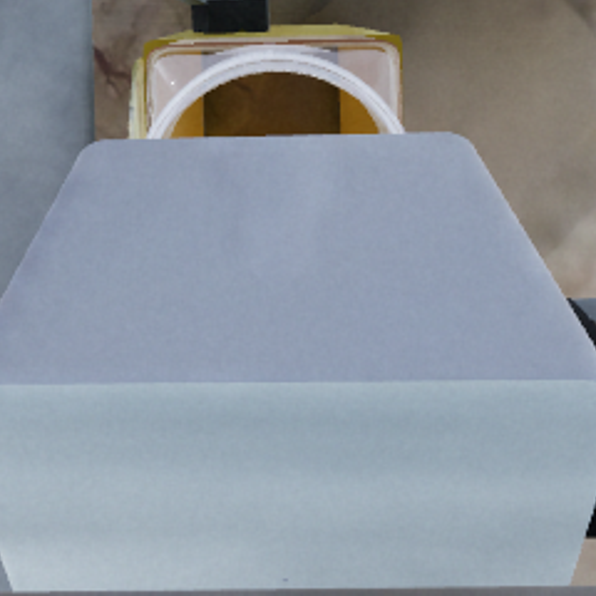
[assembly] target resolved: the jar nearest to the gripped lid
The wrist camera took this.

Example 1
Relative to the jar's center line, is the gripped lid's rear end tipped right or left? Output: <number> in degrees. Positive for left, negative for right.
1

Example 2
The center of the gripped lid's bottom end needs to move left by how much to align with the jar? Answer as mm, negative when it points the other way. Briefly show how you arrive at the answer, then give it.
Leading end at (278, 280), jar at (277, 205)
Gap along the axis ≈ 15.1 mm
Pushed straight on, it lands at (276, 243)
Its miss has a component of 3.0 px left
Scale that way ≈ 5.98 px/mm
Offset = 3.0 / 5.98 = 0.5 mm
Final answer: -0.5

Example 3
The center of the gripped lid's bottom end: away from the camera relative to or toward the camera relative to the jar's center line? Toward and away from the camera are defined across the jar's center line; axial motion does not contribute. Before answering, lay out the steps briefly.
Leading end at (278, 280), jar at (277, 205)
Gap along the axis ≈ 15.1 mm
Pushed straight on, it lands at (276, 243)
Its miss has a component of 37.7 px away from the camera
Scale that way ≈ 6.03 px/mm
Offset = 37.7 / 6.03 = 6.3 mm
Final answer: away

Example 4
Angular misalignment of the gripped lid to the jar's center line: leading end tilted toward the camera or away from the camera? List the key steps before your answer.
Leading end at (278, 280)
30 mm back along its center line: (284, 522)
If it were straight, that would be at (285, 409)
The difference has a component of 134.2 px away from the camera
At about 10.24 px/mm, that's 134.2 / 10.24 = 13.1 mm
Its rear end leans asin(13.1 / 30) = 26° that way, so its leading end points toward the camera
Final answer: toward

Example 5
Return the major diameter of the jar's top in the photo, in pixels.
291 px

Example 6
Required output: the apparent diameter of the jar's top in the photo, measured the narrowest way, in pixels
284 px

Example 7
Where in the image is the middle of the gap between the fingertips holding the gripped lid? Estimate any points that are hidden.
(276, 349)

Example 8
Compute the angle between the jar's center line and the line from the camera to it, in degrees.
17 degrees
